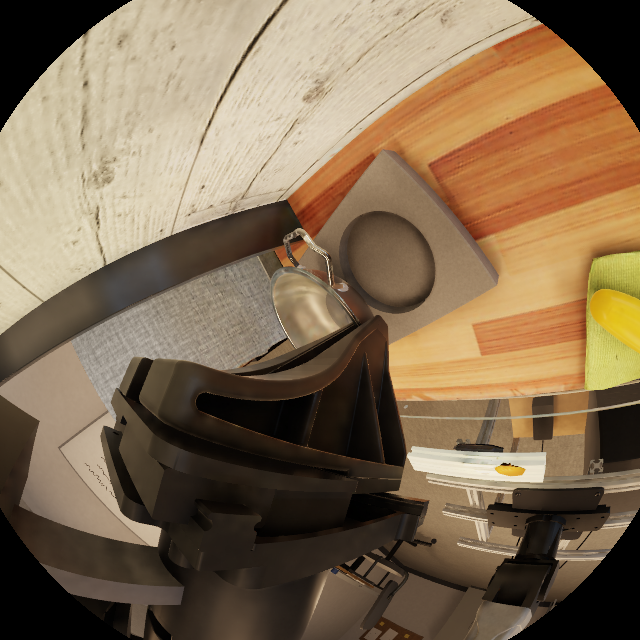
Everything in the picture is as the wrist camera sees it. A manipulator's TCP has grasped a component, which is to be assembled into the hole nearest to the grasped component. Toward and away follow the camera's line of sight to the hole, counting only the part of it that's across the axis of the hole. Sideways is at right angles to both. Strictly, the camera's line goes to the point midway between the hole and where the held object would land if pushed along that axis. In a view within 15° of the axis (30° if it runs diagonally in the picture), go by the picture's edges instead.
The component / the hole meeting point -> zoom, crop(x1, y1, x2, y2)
crop(270, 190, 510, 430)
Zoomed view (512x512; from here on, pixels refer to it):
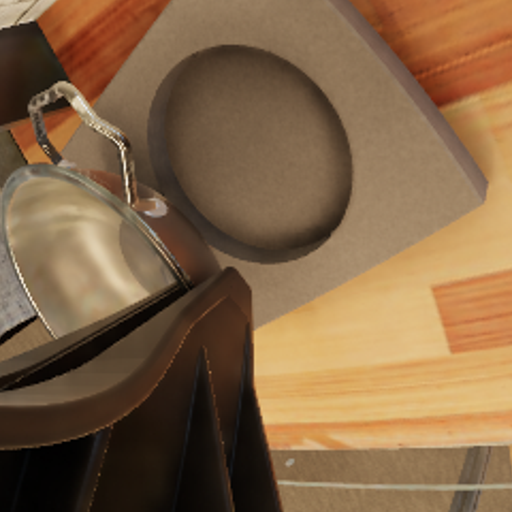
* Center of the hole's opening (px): (241, 160)
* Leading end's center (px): (160, 261)
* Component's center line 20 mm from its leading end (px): (118, 293)
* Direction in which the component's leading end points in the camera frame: [0.71, -0.53, 0.47]
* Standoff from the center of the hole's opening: 32.5 mm
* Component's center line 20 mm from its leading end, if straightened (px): (123, 290)
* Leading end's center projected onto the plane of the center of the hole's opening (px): (210, 221)

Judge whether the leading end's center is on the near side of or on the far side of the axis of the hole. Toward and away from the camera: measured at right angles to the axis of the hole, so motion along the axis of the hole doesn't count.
Far side

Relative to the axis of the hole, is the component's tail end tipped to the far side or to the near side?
Far side

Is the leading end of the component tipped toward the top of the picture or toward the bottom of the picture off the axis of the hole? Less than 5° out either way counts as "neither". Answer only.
neither
